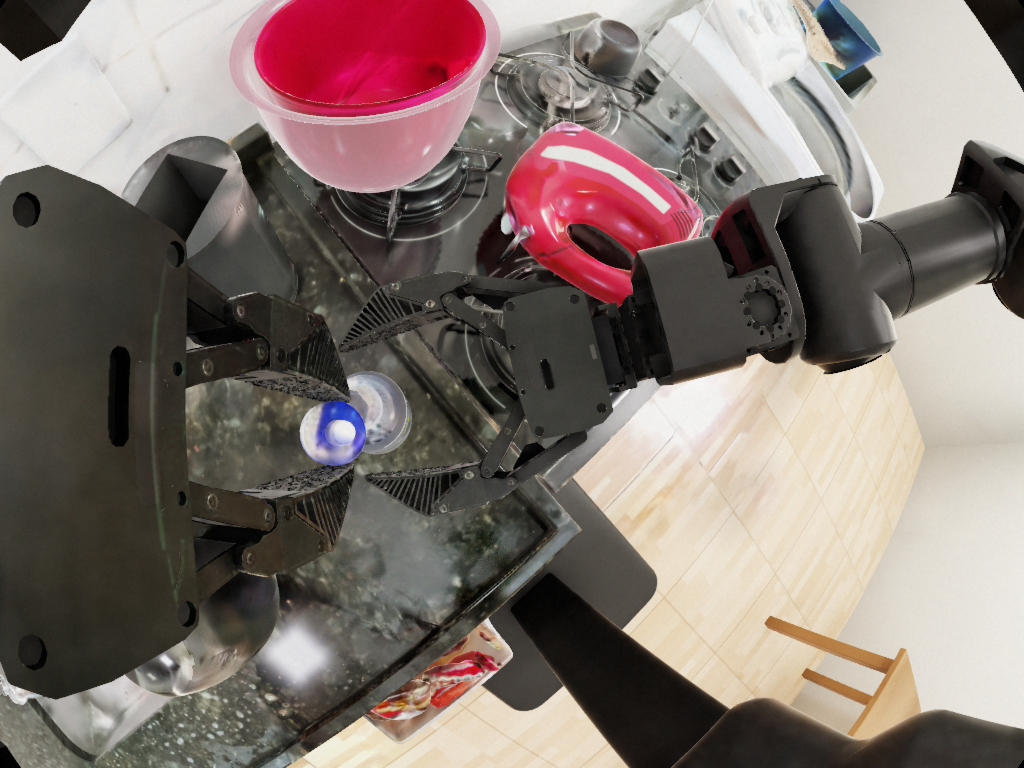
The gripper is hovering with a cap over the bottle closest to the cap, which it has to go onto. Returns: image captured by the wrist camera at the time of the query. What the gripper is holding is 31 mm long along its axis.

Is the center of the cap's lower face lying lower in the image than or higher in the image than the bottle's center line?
lower
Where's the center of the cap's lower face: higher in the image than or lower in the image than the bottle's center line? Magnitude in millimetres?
lower, 12.4 mm
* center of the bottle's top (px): [345, 411]
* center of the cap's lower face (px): [329, 433]
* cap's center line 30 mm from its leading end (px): [343, 432]
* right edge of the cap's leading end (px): [358, 434]
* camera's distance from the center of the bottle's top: 23.8 cm
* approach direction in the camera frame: [-0.25, 0.12, 0.96]
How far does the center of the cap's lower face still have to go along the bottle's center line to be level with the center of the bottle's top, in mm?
Hard to tell when looking along the axis: probably 7 to 32 mm. A side view would help.
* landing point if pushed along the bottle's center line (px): [335, 433]
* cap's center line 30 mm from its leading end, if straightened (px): [318, 433]
